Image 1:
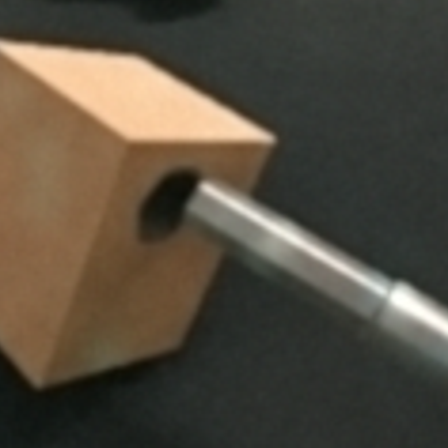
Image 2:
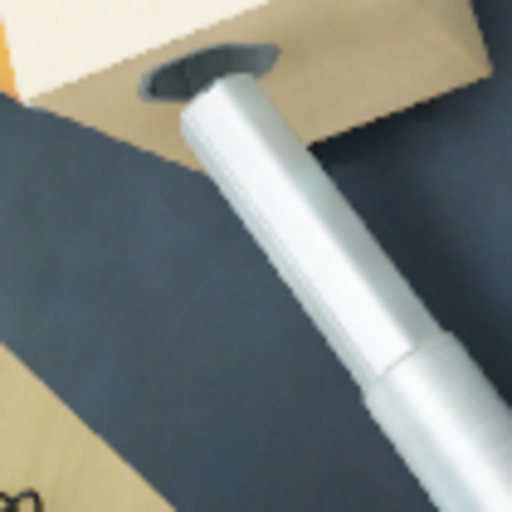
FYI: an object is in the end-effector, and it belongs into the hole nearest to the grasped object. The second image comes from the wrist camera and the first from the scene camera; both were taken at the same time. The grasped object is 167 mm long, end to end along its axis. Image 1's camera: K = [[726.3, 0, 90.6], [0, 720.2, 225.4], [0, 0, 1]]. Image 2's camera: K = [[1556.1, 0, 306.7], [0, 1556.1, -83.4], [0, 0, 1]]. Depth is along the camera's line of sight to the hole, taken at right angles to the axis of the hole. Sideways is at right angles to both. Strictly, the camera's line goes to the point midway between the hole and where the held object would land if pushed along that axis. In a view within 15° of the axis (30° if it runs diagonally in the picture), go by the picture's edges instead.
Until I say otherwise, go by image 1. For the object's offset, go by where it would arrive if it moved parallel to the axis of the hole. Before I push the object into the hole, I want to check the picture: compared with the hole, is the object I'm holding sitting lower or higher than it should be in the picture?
higher
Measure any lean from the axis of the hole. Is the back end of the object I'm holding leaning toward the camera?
No.
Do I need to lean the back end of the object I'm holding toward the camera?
Yes.
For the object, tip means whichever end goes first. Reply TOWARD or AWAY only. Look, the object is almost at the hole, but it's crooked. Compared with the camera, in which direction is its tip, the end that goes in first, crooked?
TOWARD
